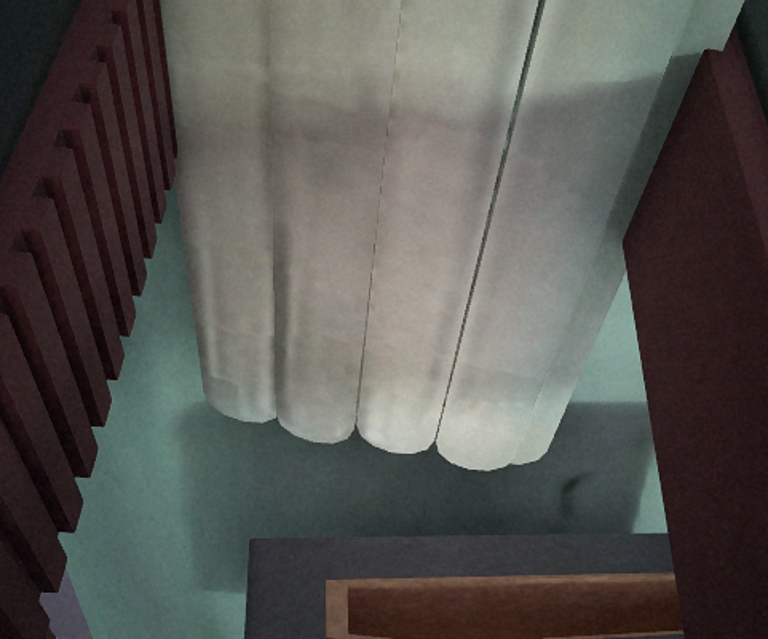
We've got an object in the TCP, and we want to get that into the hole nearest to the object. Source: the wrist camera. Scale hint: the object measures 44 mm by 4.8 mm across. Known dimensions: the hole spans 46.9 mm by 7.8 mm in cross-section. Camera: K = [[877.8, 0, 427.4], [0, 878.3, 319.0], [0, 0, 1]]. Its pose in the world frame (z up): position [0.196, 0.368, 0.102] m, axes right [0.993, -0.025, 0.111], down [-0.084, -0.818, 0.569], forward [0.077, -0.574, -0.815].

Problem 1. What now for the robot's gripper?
Swing the object's rear end 3° away from the viewer, pivoting on its leading end. Twist it 13° anticlockwise, as seen from its rear end. Move the object 26.5 mm to the right and 12.5 mm toward the viewer. Then push it straight in.
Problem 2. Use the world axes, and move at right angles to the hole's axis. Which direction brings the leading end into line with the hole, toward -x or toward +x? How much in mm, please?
+x, 19.4 mm
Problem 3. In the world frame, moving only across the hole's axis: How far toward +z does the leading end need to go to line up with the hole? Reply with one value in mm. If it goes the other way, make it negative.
20.5
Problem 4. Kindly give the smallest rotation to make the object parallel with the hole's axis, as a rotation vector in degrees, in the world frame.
[-2, 1, -1]
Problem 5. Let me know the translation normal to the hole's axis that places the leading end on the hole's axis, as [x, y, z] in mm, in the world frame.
[19.4, -7.8, 20.5]
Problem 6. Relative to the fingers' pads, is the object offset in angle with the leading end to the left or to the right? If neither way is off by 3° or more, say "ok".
ok
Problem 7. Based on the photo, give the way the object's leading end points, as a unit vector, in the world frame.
[-0.11, -0.95, -0.28]
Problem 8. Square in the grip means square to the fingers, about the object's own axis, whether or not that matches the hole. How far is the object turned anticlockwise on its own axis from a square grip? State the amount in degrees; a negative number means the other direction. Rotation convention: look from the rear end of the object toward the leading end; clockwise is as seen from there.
-8
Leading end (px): [371, 437]
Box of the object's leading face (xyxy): [222, 393, 520, 475]
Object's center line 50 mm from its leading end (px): [412, 140]
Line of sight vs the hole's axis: 27°
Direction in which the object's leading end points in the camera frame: [-0.12, 0.63, 0.77]
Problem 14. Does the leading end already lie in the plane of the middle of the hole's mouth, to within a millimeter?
No
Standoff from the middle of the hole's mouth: 6.1 mm
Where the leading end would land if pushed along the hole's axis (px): [368, 462]
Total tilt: 3°
